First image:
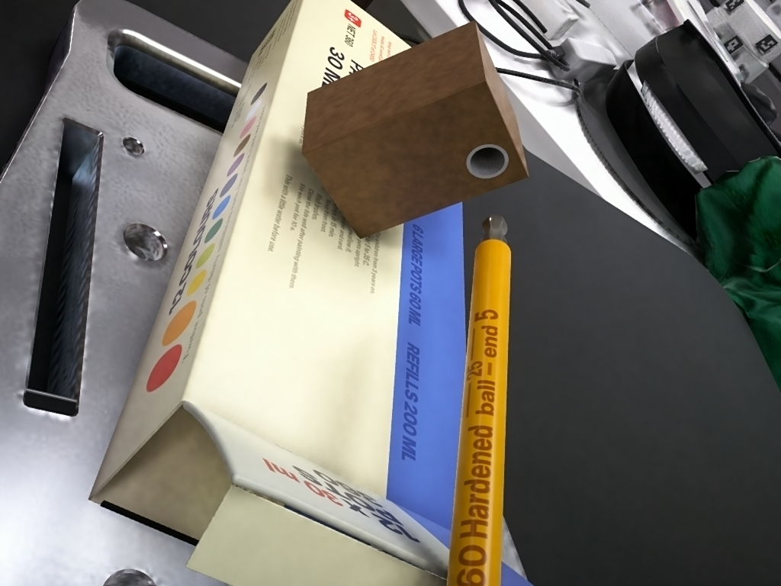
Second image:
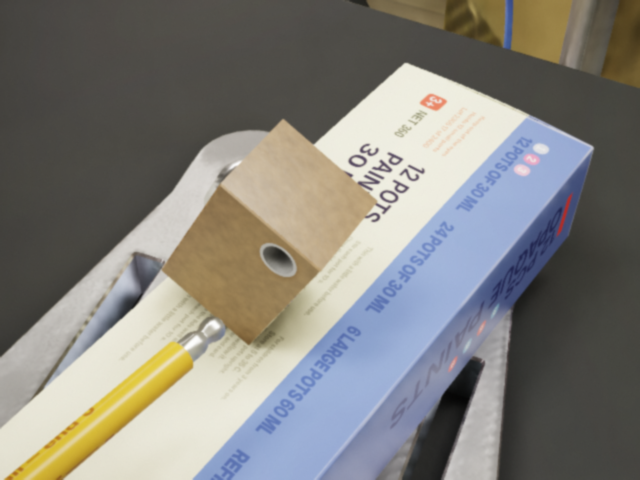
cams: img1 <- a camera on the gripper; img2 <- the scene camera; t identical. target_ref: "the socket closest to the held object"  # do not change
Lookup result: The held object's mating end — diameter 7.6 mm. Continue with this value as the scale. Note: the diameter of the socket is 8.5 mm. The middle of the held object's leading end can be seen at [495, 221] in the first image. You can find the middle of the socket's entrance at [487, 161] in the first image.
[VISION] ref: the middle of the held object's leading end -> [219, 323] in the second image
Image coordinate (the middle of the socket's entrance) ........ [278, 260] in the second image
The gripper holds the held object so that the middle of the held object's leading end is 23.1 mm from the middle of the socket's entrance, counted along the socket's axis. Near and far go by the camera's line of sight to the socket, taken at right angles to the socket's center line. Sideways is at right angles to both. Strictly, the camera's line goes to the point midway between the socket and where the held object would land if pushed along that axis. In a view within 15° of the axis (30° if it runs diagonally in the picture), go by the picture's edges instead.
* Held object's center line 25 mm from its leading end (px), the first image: [490, 292]
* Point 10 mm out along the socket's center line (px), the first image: [491, 187]
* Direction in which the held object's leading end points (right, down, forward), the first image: [0.13, -0.64, 0.76]
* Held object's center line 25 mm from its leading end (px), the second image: [137, 392]
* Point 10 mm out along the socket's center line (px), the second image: [254, 287]
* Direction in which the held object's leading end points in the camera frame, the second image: [0.66, -0.55, 0.52]
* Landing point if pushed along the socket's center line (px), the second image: [275, 258]
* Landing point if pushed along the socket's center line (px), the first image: [485, 159]
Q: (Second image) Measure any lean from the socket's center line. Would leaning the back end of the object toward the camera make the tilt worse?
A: No
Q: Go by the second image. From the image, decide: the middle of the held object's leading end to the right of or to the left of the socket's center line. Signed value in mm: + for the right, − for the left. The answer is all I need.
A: -0.7
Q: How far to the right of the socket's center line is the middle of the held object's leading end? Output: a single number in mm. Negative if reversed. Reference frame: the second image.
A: -0.7
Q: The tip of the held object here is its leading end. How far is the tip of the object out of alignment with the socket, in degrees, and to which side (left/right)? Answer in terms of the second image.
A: 8.5 degrees, right
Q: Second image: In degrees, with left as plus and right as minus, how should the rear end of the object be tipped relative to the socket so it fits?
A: -8.5°
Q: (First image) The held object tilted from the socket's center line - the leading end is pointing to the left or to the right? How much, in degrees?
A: 7.2° right
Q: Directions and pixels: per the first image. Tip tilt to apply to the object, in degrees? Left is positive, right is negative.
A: +7.2°
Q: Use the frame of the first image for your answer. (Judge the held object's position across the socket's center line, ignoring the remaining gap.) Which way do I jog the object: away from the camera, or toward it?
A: away
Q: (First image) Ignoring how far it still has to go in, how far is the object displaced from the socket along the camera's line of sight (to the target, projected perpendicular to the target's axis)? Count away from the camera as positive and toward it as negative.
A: -0.7 mm
